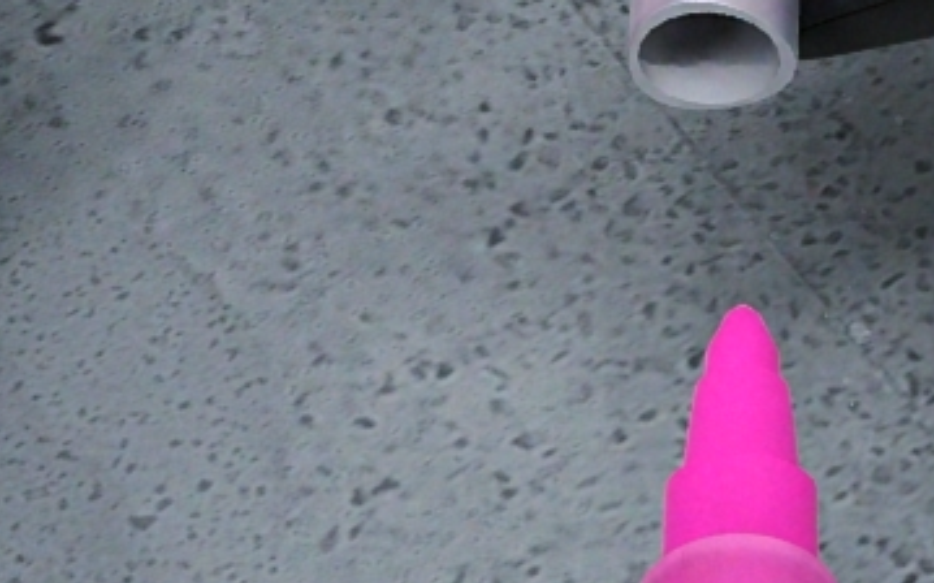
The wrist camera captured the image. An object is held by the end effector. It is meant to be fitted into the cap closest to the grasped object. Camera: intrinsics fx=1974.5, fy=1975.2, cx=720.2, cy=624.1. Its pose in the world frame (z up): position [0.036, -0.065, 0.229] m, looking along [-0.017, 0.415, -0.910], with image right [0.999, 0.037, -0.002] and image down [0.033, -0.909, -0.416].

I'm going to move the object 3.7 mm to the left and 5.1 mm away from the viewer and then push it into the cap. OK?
No. Swing the object's back end 5° away from the viewer, pivoting on its leading end. Then make that move, and guide it straight in.
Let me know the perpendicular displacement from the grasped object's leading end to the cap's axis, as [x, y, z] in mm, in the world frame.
[-3.9, 0.2, -5.0]
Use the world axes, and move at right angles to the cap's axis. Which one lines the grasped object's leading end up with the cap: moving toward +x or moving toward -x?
-x
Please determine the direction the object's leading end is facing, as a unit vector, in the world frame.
[-0.02, 1.00, -0.05]
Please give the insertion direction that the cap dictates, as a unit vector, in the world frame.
[0.00, 1.00, 0.04]
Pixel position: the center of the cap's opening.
(709, 59)
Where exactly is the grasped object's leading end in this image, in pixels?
(743, 309)
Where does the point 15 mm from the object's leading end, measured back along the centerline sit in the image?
(741, 469)
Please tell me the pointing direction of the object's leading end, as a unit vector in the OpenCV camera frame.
[0.01, -0.89, 0.46]
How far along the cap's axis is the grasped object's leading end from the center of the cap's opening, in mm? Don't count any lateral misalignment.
28.3 mm
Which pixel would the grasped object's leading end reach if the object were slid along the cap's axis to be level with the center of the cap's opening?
(753, 22)
